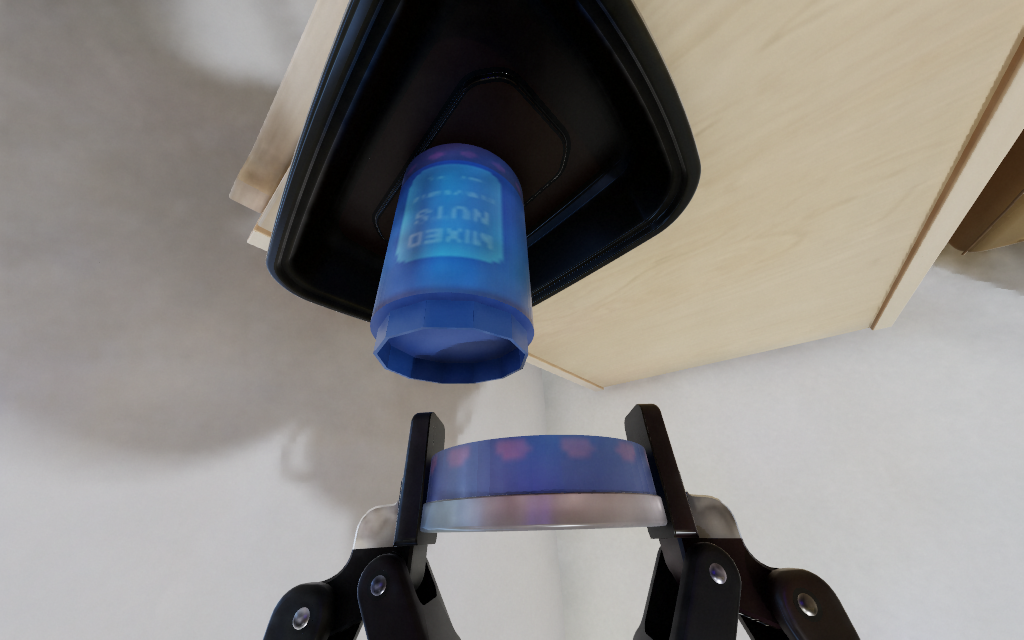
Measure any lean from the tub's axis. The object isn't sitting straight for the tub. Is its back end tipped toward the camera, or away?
Toward

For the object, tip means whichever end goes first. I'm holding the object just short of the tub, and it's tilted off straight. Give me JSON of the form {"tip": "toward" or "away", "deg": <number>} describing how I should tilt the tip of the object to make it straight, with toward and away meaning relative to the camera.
{"tip": "toward", "deg": 5}

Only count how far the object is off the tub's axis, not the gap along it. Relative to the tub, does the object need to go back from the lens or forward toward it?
Back from the lens, 10 mm.

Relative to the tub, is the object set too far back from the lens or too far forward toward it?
Too far forward toward the lens, 10 mm.

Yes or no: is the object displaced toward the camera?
Yes

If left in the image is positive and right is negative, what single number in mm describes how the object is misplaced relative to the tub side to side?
-32 mm

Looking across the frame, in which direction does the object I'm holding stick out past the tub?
To the right.

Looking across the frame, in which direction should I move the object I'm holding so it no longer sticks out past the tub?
To the left.
